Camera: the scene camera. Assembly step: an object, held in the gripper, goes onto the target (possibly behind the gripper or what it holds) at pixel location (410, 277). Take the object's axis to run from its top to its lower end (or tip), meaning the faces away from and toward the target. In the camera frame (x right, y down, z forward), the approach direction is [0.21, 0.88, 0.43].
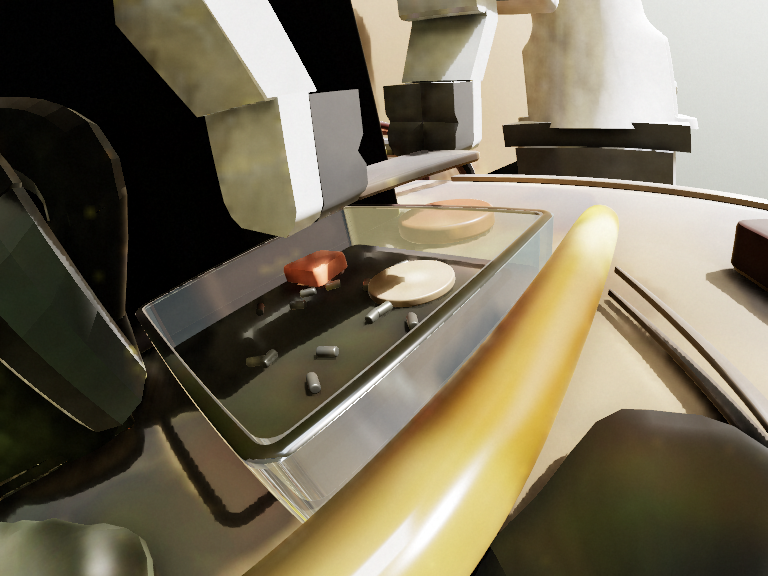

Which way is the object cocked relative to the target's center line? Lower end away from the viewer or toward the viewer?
away

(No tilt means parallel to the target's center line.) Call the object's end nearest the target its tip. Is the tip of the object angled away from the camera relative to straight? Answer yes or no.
yes

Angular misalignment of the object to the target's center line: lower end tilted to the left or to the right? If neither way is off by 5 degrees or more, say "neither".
neither

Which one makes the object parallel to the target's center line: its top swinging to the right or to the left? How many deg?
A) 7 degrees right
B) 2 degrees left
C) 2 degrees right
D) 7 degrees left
B

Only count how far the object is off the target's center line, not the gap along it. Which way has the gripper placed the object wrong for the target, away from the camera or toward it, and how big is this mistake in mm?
Toward the camera, 6.5 mm.

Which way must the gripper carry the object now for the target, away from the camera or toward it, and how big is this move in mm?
Away from the camera, 6.5 mm.

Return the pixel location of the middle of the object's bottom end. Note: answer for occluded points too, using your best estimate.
(400, 175)

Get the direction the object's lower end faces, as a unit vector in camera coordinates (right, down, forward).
[0.17, 0.87, 0.47]

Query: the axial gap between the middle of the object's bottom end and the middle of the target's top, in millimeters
24.1 mm

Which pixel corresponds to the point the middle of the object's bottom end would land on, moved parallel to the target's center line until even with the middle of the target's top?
(422, 288)

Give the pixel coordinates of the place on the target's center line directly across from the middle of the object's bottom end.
(388, 172)
